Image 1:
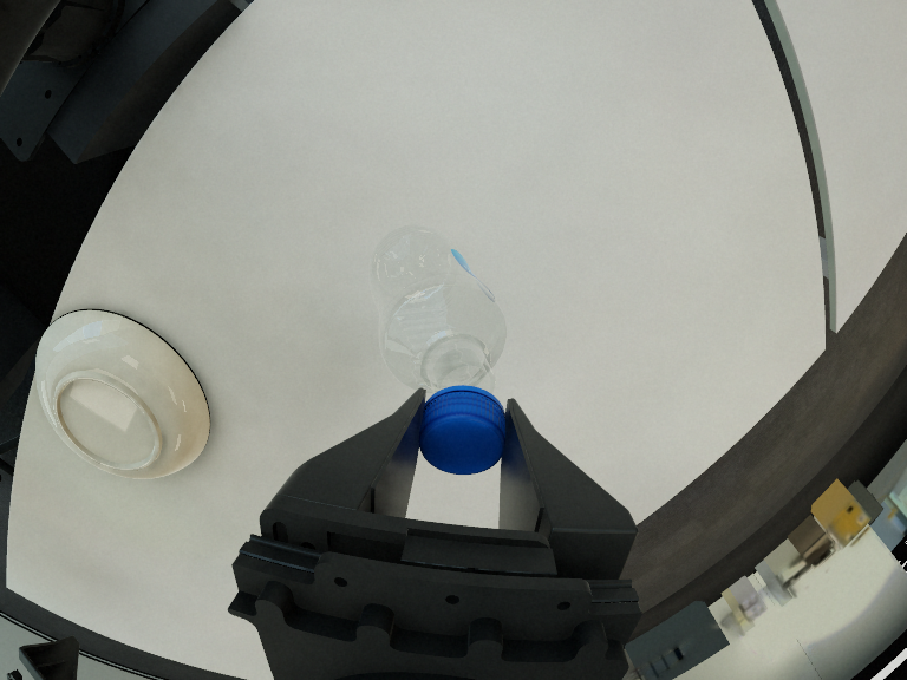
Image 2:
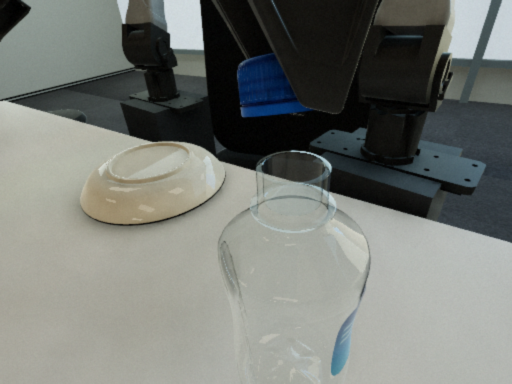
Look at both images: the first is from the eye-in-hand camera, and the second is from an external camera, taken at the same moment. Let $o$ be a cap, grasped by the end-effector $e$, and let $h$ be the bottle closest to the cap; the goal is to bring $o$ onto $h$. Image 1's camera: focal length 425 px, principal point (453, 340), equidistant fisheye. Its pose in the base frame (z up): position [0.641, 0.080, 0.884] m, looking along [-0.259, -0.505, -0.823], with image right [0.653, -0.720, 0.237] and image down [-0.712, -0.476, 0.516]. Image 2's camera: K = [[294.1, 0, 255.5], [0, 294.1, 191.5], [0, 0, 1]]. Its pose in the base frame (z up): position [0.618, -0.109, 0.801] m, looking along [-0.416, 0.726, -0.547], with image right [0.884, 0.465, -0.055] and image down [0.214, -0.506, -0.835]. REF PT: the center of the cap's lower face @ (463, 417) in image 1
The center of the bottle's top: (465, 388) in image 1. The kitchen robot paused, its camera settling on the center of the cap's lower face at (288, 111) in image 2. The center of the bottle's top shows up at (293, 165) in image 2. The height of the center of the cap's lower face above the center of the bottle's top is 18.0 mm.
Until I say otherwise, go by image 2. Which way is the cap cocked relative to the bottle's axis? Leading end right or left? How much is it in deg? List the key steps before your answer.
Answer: Leading end at (288, 111)
10 mm back along its center line: (286, 79)
If it were straight, that would be at (288, 80)
The difference has a component of 2.8 px left
At about 3.11 px/mm, that's 2.8 / 3.11 = 0.9 mm
Its rear end leans asin(0.9 / 10) = 5° that way, so its leading end points right
Final answer: 5° right
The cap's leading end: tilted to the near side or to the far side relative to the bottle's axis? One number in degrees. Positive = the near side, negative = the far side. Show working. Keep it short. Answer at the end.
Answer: Leading end at (288, 111)
10 mm back along its center line: (286, 79)
If it were straight, that would be at (288, 80)
The difference has a component of 2.0 px to the far side
At about 0.73 px/mm, that's 2.0 / 0.73 = 2.7 mm
Its rear end leans asin(2.7 / 10) = 16° that way, so its leading end points to the near side
Final answer: 16
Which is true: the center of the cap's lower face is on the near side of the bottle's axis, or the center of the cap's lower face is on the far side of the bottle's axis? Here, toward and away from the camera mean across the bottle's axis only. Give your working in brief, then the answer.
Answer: Image 2: leading end at (288, 111), bottle at (293, 165)
Image 1: leading end at (463, 417), bottle at (465, 388)
Let g be the gap along the axis, d the offset away from image 2's camera, and s the offset to the right in image 2
s ≈ -1.7 mm
In image 2 it looks 18.3 mm out along the axis: 0.88 g + 0.47 d = 18.3
In image 1 it looks 10.3 mm out along the axis: 0.66 g - 0.48 d - 0.58 s = 10.3
Solving: g = 18.0 mm, d = 5.3 mm
Final answer: far side
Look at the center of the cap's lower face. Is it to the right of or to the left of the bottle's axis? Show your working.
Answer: Leading end at (288, 111), bottle at (293, 165)
Gap along the axis ≈ 18.0 mm
Pushed straight on, it lands at (288, 159)
Its miss has a component of 4.6 px left
Scale that way ≈ 2.77 px/mm
Offset = 4.6 / 2.77 = 1.7 mm
Final answer: left
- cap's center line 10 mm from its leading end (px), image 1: (462, 436)
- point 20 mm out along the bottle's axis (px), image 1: (479, 419)
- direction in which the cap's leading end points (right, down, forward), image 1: [0.06, -0.52, 0.85]
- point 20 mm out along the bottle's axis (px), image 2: (293, 110)
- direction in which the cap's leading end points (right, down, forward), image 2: [0.11, 0.95, 0.28]
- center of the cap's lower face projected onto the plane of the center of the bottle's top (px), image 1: (452, 389)
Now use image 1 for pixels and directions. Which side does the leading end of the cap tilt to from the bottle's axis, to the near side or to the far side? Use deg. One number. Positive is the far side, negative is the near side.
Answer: 6
